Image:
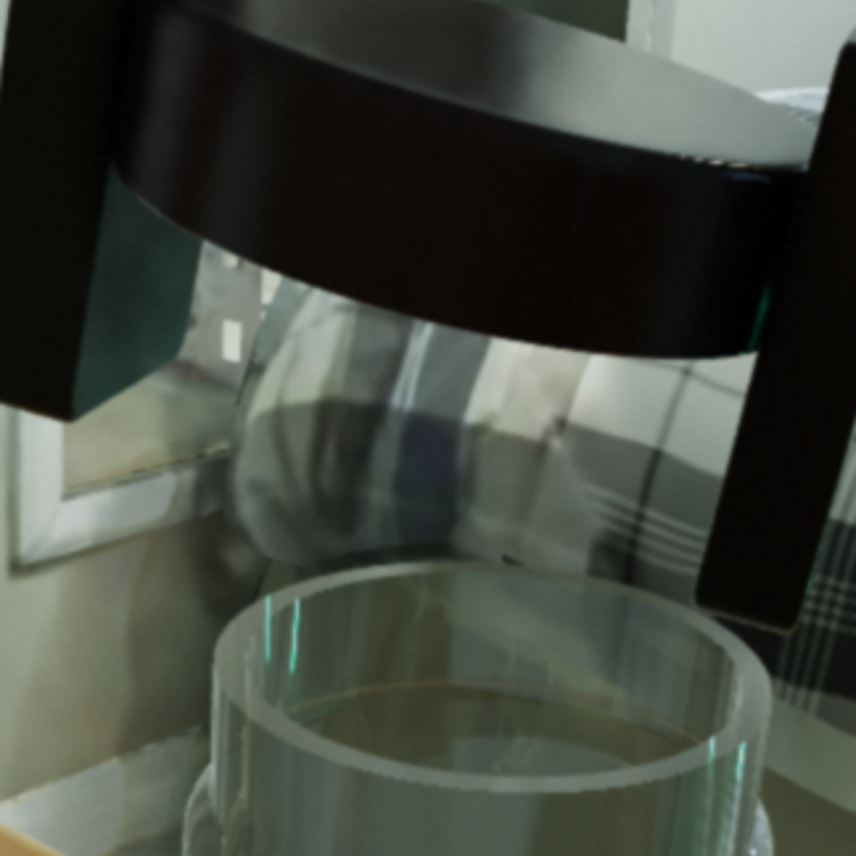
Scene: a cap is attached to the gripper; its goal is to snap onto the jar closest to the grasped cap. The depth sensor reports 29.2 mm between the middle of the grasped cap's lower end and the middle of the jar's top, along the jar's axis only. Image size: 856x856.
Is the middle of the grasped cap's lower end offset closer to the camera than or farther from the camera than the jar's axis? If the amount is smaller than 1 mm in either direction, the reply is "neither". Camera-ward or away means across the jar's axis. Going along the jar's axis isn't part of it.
Farther

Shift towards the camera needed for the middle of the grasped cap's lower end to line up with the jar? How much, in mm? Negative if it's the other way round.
2.9

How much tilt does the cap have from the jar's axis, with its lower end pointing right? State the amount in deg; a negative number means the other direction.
-7.9
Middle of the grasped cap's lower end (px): (468, 236)
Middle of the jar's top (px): (501, 663)
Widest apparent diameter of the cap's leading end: 699 px
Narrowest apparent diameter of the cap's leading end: 164 px
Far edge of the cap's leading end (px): (478, 167)
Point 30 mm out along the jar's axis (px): (536, 241)
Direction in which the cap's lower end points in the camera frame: [-0.28, 0.89, 0.37]
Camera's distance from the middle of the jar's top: 14.4 cm
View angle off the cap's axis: 76.3°
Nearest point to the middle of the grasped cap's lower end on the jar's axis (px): (535, 254)
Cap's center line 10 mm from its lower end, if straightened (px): (479, 81)
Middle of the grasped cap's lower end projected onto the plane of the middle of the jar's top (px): (439, 641)
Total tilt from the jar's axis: 7.9°
